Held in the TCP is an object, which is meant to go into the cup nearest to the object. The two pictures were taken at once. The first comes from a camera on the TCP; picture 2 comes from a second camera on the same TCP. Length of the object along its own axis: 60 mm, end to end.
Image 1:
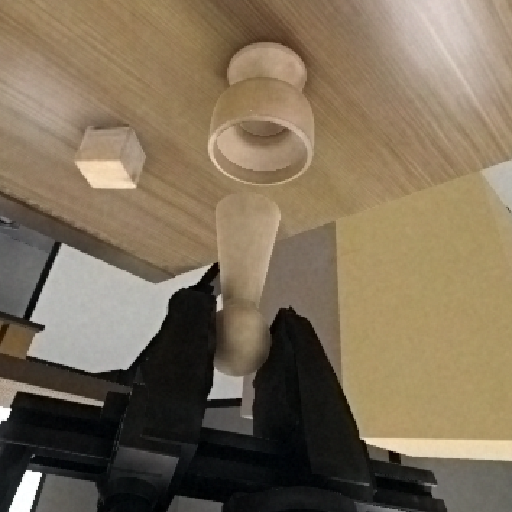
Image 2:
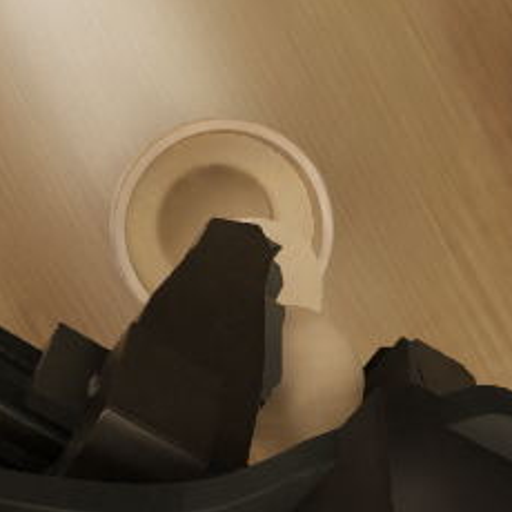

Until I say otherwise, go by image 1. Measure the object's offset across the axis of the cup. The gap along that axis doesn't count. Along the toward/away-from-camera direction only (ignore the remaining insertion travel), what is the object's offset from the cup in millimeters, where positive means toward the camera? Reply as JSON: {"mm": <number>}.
{"mm": 7.1}
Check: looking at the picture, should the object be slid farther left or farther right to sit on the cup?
Farther right
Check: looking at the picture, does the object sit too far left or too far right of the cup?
Too far left
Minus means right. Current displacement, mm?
2.5 mm
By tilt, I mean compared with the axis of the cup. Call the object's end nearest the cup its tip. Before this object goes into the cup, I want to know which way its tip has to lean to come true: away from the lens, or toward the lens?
Toward the lens
